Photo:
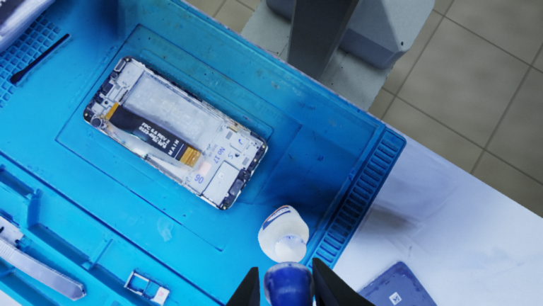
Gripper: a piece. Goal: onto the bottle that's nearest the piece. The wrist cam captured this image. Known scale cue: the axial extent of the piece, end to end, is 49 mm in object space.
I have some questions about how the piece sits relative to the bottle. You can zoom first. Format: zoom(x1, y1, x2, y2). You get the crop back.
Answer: zoom(240, 196, 350, 306)
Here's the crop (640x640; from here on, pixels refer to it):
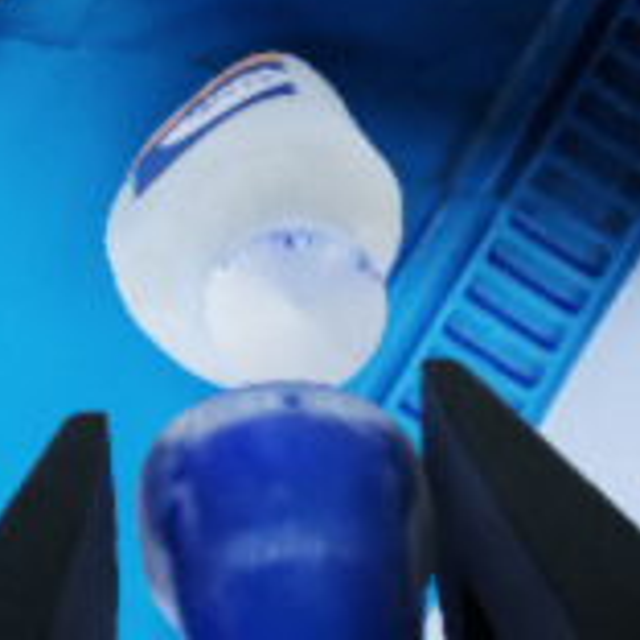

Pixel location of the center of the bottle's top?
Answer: (295, 308)

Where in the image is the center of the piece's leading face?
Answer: (279, 490)

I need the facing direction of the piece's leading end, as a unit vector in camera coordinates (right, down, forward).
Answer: [-0.06, -0.25, 0.97]

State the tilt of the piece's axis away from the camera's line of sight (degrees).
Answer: 44.7

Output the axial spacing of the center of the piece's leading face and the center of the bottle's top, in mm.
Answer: 25.1

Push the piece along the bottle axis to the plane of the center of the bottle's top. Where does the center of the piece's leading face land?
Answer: (261, 366)

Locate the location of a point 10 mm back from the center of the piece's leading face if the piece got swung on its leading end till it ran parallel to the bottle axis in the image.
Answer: (289, 559)

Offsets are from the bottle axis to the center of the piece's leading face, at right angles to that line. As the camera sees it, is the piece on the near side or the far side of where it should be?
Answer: the far side

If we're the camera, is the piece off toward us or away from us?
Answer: away from us

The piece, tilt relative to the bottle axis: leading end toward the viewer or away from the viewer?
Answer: toward

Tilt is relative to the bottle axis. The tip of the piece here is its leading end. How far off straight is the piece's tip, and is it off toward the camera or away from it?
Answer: 19.9°, toward the camera
